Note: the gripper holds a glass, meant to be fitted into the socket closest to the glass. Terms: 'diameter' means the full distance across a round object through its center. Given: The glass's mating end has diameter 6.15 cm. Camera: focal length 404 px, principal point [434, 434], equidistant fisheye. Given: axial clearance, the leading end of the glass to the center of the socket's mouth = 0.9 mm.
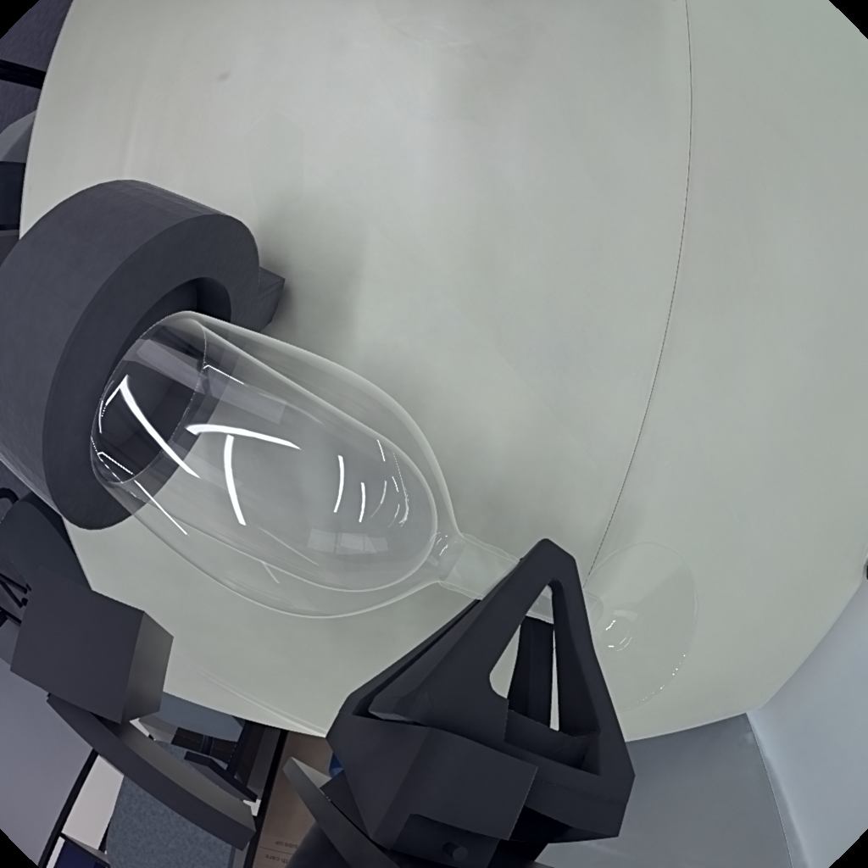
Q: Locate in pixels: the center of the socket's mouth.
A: [170, 381]
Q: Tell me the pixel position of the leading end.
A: [153, 401]
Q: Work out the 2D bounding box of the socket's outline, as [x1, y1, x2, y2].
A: [96, 277, 230, 478]
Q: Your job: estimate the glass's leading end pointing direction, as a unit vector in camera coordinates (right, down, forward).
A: [-0.87, -0.46, -0.18]
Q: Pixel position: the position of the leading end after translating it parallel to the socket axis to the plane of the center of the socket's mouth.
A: [151, 400]
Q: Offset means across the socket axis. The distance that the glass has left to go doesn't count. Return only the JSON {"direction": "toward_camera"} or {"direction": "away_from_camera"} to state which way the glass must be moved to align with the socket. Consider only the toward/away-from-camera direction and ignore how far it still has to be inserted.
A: {"direction": "away_from_camera"}
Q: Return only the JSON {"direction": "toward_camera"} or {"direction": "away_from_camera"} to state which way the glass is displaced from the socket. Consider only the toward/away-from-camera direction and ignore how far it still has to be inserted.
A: {"direction": "toward_camera"}
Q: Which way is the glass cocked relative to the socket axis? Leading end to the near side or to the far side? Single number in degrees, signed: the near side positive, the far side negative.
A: 1
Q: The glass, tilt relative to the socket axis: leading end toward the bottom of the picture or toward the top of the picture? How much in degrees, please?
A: 0°
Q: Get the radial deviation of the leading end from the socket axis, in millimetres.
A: 9.5
